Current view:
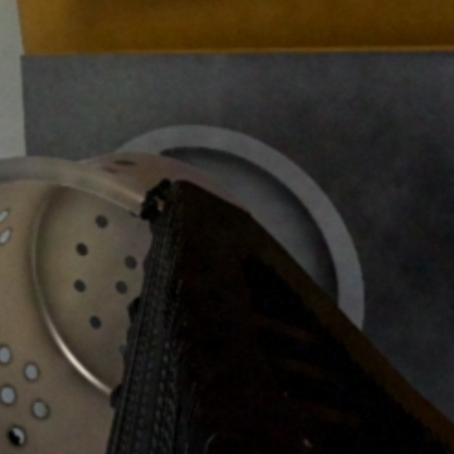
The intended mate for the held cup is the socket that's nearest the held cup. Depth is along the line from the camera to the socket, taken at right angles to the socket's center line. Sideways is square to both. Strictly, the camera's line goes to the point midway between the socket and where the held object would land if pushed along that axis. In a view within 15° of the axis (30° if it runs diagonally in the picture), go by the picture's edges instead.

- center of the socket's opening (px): (200, 276)
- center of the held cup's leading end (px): (149, 287)
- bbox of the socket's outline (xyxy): [88, 147, 338, 403]
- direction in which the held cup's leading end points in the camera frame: [0.41, -0.17, 0.90]
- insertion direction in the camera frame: [0.45, -0.12, 0.89]
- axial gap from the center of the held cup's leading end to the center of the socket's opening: 29 mm
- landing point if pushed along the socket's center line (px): (198, 242)
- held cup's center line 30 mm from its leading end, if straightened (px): (70, 361)

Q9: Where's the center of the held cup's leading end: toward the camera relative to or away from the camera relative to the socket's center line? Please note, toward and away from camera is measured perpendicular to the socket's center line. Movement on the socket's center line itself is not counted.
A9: toward

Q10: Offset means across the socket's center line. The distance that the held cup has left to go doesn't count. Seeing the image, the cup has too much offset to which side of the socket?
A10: The left

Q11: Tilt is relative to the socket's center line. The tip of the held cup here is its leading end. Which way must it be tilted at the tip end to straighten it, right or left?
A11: right

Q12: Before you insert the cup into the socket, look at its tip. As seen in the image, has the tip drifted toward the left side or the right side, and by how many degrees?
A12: The left side, 3 degrees
